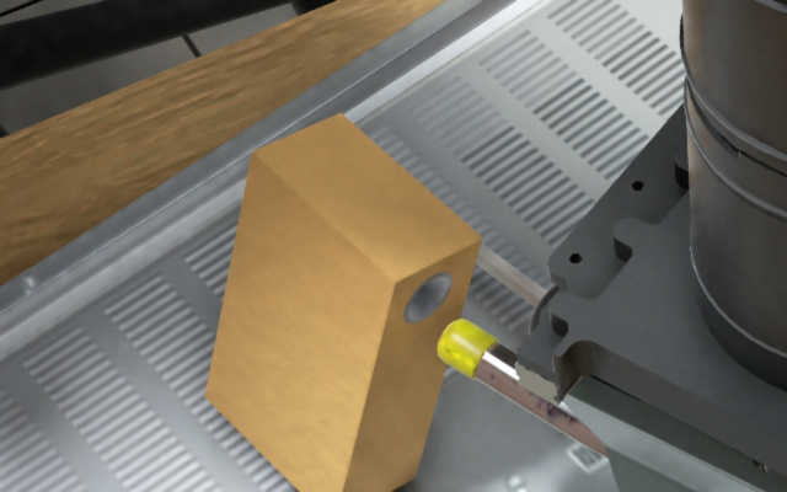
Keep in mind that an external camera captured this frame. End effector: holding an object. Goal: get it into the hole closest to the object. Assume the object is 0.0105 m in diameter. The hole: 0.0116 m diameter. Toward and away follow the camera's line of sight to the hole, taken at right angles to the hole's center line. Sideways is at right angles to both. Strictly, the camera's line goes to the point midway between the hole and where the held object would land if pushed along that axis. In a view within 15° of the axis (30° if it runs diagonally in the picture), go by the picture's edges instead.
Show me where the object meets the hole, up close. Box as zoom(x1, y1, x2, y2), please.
zoom(300, 200, 590, 490)
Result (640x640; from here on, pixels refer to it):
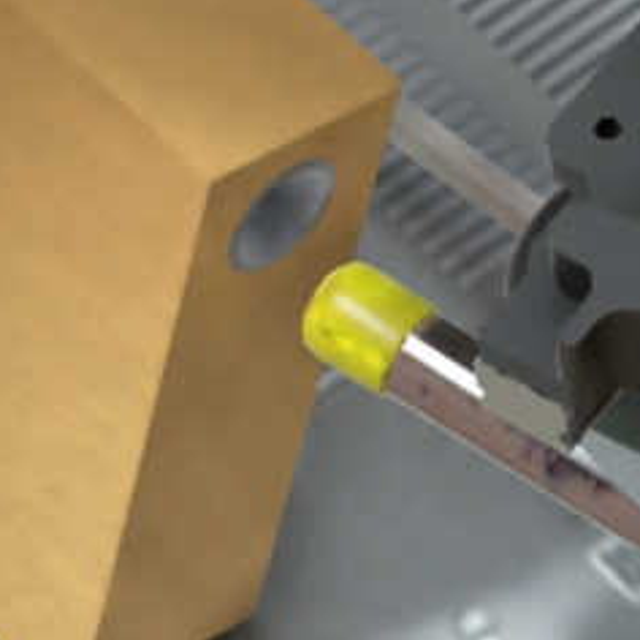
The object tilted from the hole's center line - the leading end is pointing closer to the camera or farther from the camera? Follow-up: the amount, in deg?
closer, 7°
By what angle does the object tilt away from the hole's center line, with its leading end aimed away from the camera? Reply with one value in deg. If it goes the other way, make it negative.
-7
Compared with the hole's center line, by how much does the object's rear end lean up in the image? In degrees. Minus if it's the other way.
+10
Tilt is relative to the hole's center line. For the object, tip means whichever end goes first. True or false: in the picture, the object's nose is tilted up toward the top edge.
False
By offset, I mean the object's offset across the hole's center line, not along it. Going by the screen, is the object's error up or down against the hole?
The error is down on the screen.
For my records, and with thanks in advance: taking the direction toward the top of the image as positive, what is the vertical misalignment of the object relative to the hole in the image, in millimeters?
-3.3 mm
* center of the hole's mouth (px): (282, 215)
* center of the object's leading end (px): (324, 299)
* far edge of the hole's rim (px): (301, 233)
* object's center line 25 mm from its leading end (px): (531, 428)
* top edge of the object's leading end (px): (351, 257)
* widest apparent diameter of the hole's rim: 117 px
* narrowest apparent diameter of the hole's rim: 52 px
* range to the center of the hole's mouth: 57.1 cm
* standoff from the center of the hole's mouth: 9.1 mm
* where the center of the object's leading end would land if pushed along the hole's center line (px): (263, 243)
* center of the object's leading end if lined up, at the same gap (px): (343, 271)
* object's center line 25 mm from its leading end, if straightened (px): (496, 457)
